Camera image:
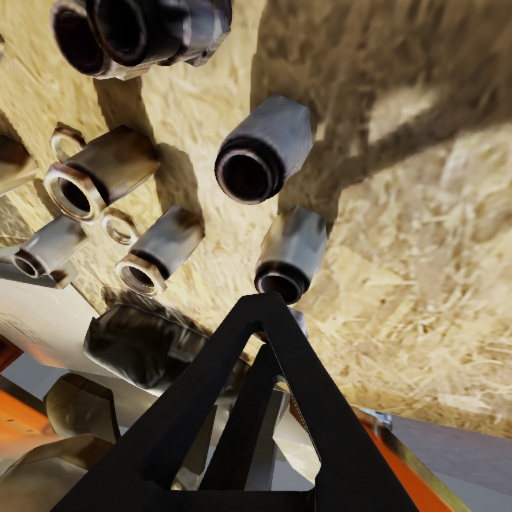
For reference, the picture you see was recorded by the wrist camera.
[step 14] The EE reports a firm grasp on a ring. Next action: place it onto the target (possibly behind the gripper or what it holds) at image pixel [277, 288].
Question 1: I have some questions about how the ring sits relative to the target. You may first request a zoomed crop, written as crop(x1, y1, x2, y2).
crop(240, 230, 360, 350)
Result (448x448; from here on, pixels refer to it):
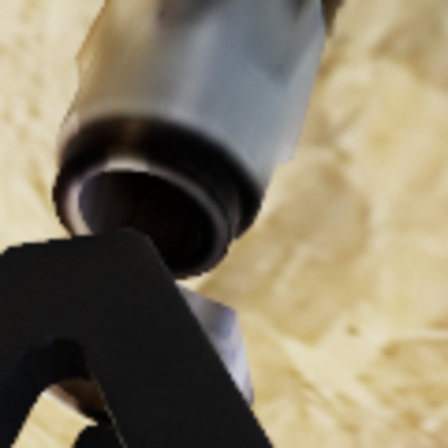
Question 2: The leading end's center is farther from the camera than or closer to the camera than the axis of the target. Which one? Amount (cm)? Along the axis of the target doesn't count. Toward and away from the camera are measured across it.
farther, 0.24 cm
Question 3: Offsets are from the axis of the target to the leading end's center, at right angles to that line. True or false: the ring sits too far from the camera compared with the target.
True
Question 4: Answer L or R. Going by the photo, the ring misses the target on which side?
R
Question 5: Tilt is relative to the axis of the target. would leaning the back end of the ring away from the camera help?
no
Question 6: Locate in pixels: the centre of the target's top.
x=139, y=217
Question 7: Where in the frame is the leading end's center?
x=128, y=337
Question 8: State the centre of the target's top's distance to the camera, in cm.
12.8 cm
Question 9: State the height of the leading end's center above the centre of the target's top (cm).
1.41 cm
